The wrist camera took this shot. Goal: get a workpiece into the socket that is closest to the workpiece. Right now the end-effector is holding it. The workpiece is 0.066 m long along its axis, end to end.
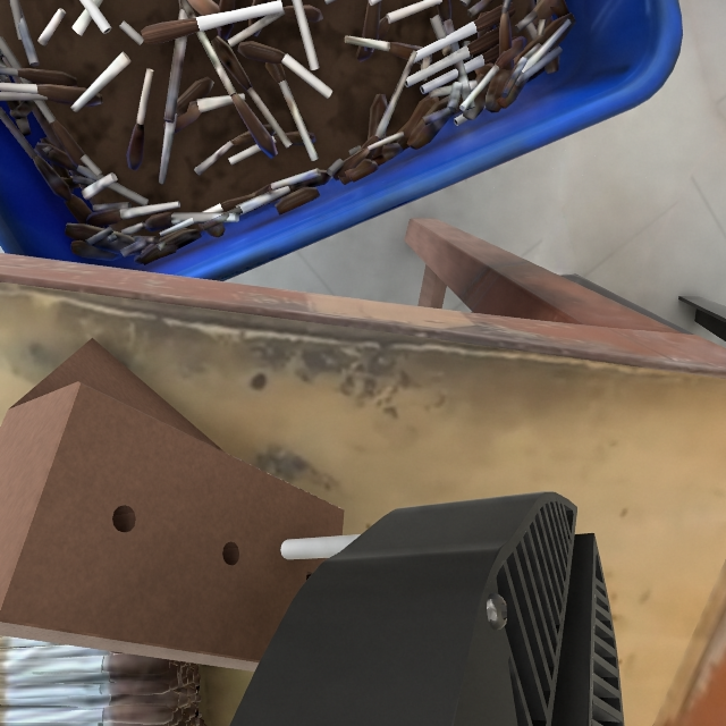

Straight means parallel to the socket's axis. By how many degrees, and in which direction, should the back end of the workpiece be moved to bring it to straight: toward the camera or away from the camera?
2.1°, away from the camera
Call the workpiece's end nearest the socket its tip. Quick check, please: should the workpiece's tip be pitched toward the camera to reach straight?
Yes
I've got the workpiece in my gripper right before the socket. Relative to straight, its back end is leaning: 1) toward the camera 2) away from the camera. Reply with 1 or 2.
1
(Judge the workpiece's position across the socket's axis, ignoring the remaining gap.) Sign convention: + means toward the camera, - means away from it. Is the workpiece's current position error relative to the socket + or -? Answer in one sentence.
The error is +.
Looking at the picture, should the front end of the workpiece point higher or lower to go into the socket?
lower
